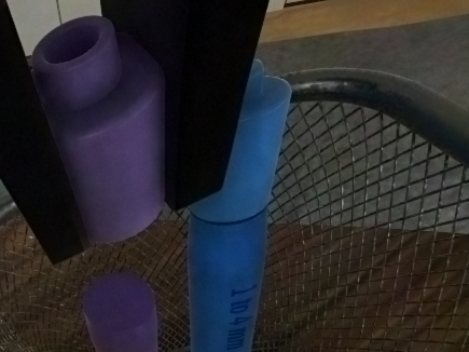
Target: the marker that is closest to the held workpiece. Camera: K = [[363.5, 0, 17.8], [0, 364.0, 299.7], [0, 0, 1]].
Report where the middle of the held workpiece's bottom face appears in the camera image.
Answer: (112, 204)
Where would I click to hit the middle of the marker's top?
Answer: (117, 300)
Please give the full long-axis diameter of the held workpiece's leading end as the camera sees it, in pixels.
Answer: 104
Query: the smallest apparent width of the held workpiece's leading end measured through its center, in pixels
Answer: 75
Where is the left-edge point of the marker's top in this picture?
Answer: (82, 304)
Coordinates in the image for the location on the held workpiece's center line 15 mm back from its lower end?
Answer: (93, 127)
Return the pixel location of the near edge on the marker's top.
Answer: (121, 332)
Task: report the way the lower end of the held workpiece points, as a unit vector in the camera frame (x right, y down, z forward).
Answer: [0.37, 0.43, 0.82]
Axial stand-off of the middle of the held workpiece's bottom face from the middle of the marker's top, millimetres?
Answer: 28.2 mm
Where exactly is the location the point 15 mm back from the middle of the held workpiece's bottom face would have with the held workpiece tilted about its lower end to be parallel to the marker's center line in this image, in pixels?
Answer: (103, 121)
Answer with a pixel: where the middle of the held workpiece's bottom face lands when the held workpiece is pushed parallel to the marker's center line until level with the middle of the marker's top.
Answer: (121, 292)
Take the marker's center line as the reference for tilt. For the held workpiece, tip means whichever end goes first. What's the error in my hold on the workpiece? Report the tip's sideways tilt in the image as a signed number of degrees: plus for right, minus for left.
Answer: 5°
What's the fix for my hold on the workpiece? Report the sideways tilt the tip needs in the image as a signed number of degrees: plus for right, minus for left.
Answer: -5°
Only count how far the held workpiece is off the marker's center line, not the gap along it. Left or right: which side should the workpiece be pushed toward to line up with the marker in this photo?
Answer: left
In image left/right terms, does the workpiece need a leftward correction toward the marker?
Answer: Yes
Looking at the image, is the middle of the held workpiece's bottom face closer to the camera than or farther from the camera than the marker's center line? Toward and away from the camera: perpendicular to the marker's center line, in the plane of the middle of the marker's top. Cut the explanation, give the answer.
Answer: Farther
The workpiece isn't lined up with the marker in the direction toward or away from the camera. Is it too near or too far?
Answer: Too far
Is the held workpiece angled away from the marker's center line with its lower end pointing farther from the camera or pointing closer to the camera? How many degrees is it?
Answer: 3 degrees farther
